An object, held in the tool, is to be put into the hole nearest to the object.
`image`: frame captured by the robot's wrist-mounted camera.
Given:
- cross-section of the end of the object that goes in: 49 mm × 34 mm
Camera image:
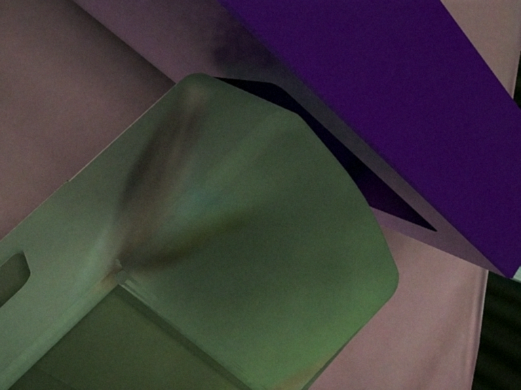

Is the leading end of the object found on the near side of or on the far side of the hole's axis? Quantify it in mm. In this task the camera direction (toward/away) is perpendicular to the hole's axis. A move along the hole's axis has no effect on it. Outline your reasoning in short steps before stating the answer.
Leading end at (312, 167), hole at (315, 152)
Gap along the axis ≈ 5.0 mm
Pushed straight in, it lands at (326, 145)
Its miss has a component of 11.7 px to the near side
Scale that way ≈ 1.04 px/mm
Offset = 11.7 / 1.04 = 11.2 mm
Answer: 11.2 mm to the near side
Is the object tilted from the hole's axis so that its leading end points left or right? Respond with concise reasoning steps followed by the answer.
Leading end at (312, 167)
50 mm back along its center line: (118, 356)
If it were straight, that would be at (164, 389)
The difference has a component of 55.5 px left
At about 5.47 px/mm, that's 55.5 / 5.47 = 10.1 mm
Its rear end leans asin(10.1 / 50) = 12° that way, so its leading end points right
Answer: Right
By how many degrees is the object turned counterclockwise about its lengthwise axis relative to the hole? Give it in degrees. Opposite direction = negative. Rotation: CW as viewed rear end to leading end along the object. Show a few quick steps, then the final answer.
Across its leading end, its midline runs from (267, 99) to (348, 221)
Matched to the hole, that would run from (260, 97) to (355, 225)
So it's rolled about 8° clockwise
Answer: -8
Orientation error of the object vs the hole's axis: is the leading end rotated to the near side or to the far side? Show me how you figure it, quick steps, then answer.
If it were straight, the object would be seen about 80° from end-on
It's seen about 76° from end-on
Its rear end leans 80 - 76 = 4° to the near side, so its leading end points to the far side
Answer: Far side
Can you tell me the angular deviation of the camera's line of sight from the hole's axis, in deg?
78
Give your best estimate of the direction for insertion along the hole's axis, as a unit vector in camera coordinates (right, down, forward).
[0.56, -0.83, 0.08]
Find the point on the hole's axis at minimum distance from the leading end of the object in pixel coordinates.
(302, 172)
